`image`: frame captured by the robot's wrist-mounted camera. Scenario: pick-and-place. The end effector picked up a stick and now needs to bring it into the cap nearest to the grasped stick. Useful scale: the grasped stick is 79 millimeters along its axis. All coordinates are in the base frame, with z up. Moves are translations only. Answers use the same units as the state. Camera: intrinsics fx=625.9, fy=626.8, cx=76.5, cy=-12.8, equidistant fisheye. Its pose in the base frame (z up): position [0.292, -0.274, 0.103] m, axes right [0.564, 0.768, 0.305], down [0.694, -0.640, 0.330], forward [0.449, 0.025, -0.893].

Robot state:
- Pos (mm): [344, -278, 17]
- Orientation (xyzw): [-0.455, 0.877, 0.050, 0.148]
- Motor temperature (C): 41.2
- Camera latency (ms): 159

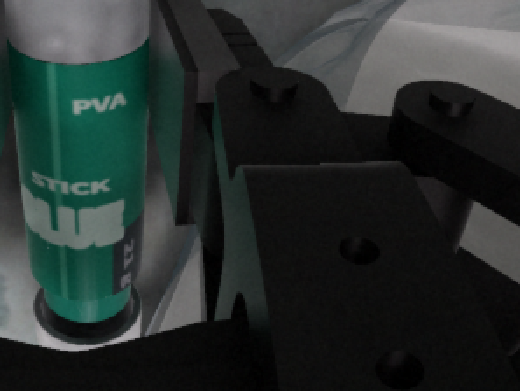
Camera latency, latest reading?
159 ms

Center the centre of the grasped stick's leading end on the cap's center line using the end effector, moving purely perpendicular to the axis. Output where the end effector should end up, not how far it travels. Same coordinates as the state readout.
[344, -278, 19]

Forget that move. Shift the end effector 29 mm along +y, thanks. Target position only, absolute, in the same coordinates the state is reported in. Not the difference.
[344, -249, 17]
